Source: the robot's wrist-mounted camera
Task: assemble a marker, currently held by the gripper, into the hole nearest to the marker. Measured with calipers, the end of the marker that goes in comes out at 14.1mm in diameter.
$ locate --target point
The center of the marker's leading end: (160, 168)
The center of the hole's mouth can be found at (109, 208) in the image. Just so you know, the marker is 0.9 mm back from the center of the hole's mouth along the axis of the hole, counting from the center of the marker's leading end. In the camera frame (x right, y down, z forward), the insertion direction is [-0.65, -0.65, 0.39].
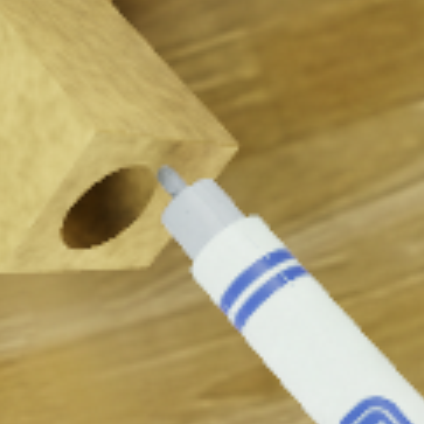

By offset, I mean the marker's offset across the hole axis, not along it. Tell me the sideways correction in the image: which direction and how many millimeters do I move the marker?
Left, 10.7 mm
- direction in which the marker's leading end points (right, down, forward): [-0.65, -0.68, 0.33]

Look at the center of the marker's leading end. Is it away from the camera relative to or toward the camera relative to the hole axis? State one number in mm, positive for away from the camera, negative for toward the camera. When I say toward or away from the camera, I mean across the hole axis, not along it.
-1.0

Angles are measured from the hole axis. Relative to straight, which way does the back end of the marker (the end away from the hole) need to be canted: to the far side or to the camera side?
Camera side
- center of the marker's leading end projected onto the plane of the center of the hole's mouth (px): (157, 164)
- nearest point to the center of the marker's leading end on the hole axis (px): (112, 212)
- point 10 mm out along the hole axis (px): (143, 250)
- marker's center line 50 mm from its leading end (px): (357, 398)
